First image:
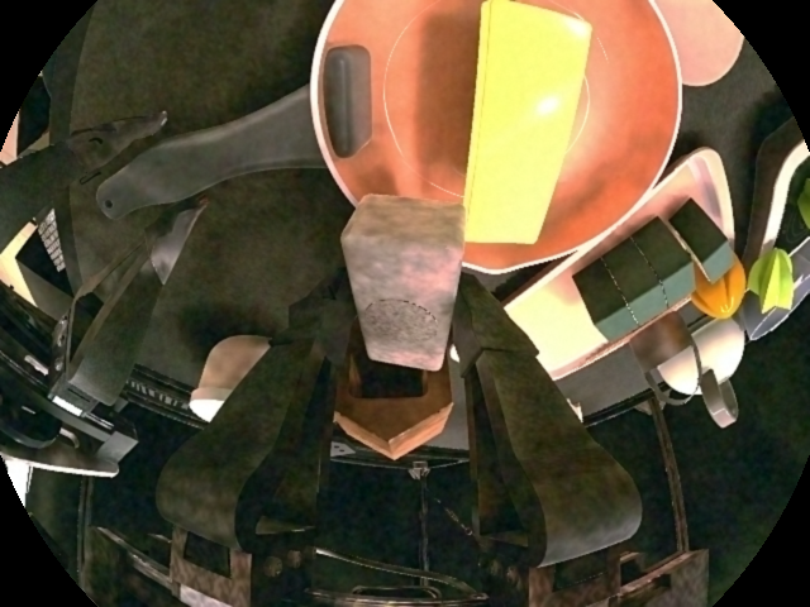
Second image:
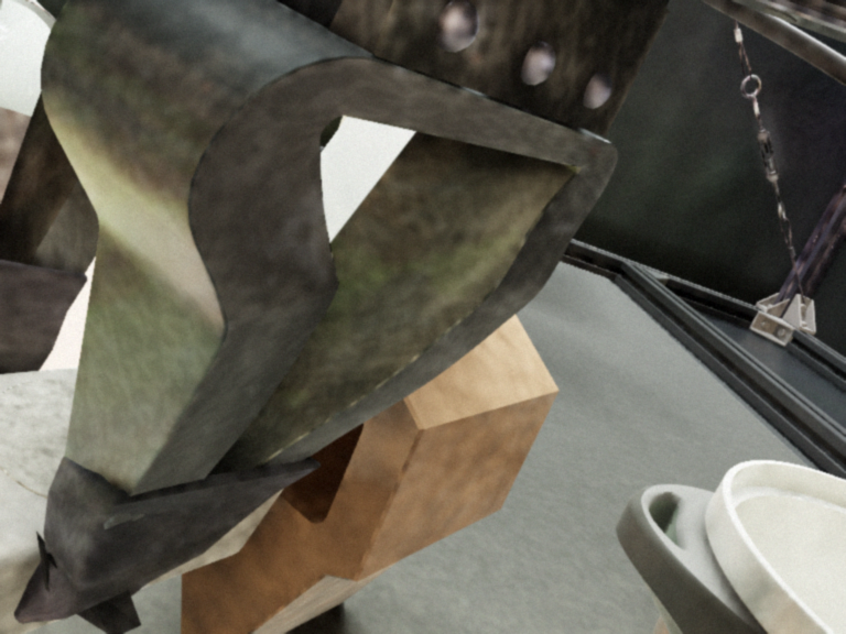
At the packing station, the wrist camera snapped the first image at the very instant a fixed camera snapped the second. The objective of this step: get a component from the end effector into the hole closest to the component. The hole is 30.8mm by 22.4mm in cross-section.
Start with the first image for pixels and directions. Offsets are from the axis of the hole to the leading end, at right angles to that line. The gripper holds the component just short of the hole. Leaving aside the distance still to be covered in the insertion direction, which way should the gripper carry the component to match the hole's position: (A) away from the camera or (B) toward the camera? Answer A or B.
B

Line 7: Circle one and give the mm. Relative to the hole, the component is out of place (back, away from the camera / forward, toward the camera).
Back, away from the camera, 11.0 mm

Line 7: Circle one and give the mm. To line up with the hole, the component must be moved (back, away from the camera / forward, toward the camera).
Forward, toward the camera, 11.0 mm

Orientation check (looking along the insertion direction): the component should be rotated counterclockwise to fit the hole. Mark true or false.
True

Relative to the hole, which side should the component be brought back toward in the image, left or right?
Left

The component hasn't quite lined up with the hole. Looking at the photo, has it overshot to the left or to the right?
It has overshot to the right.

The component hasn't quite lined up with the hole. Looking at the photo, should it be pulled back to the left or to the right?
It should be pulled back to the left.
